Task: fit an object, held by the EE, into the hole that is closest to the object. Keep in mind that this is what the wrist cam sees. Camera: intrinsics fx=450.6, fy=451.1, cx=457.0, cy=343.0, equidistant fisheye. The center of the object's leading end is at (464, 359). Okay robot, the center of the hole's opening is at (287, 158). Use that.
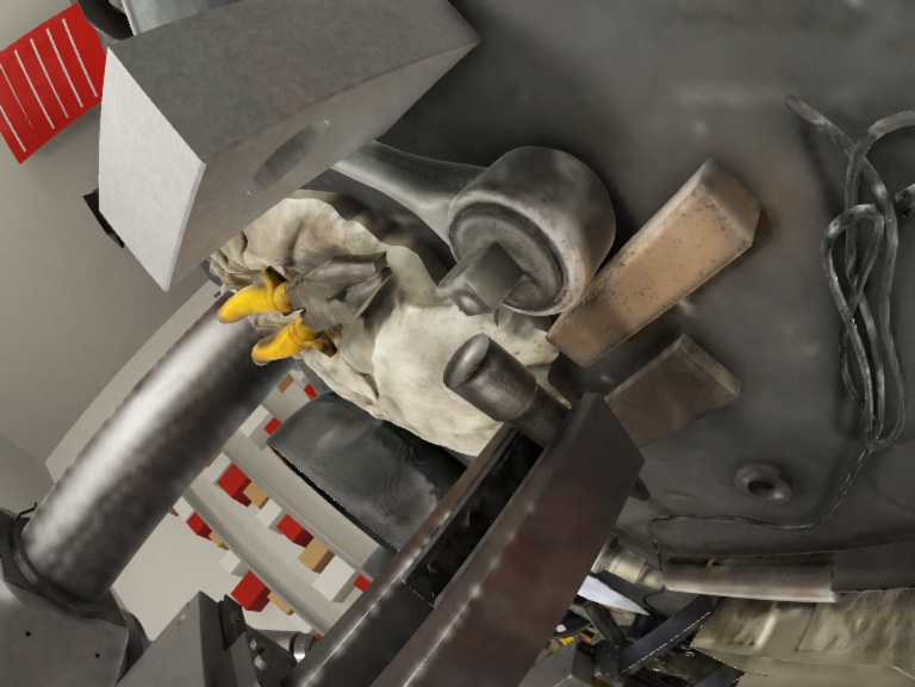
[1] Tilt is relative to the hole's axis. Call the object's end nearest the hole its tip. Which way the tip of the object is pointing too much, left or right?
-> It points too much to the left.
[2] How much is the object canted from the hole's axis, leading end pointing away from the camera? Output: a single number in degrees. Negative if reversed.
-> -3
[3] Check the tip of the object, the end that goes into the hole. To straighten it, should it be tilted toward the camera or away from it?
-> Away from it
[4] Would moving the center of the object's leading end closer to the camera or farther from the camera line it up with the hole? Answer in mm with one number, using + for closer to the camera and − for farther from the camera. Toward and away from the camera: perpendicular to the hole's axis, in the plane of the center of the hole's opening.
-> 3.5
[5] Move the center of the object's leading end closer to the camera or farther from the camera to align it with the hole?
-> Closer
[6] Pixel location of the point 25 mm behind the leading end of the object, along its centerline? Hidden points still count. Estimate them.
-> (548, 422)
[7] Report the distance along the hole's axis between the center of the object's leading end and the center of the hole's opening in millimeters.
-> 49.6 mm
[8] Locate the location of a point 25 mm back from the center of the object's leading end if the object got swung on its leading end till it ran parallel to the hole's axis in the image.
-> (536, 439)
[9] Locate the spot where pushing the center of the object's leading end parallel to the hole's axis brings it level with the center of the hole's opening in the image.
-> (289, 162)
